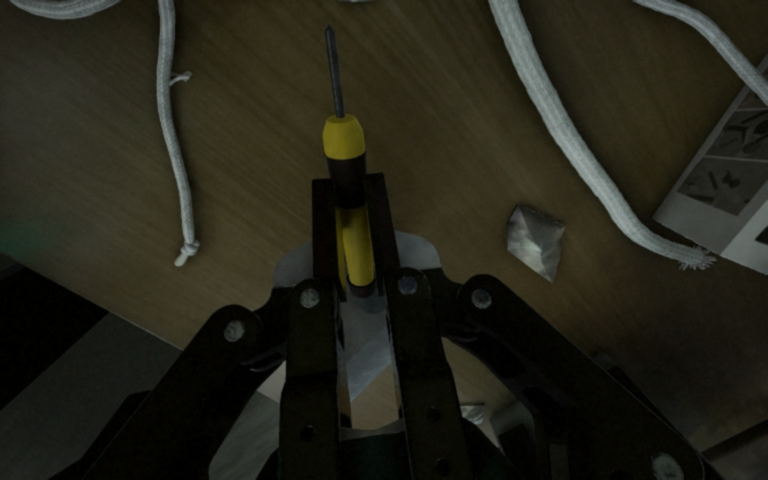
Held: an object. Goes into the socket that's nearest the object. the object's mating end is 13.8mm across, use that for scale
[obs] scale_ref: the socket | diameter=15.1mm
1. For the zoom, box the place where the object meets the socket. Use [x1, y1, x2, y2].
[310, 180, 440, 310]
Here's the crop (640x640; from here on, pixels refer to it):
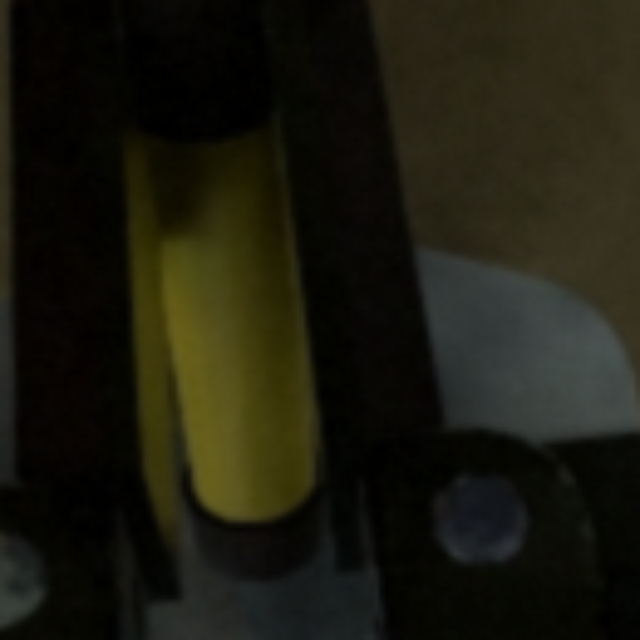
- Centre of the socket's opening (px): [315, 588]
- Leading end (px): [263, 544]
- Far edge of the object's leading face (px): [250, 501]
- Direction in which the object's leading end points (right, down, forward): [0.05, 0.78, 0.63]
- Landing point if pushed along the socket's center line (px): [274, 580]
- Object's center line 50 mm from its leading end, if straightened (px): [156, 193]
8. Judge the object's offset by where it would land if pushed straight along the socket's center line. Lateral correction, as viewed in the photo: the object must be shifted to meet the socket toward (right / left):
Right
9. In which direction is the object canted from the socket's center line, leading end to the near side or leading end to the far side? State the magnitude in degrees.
Near side, 11.4°
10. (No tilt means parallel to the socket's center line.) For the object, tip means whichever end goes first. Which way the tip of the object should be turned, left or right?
It should be turned to the right.
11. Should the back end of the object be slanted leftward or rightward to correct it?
It should be slanted leftward.
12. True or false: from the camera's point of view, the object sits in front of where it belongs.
False
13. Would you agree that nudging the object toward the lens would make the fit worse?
No
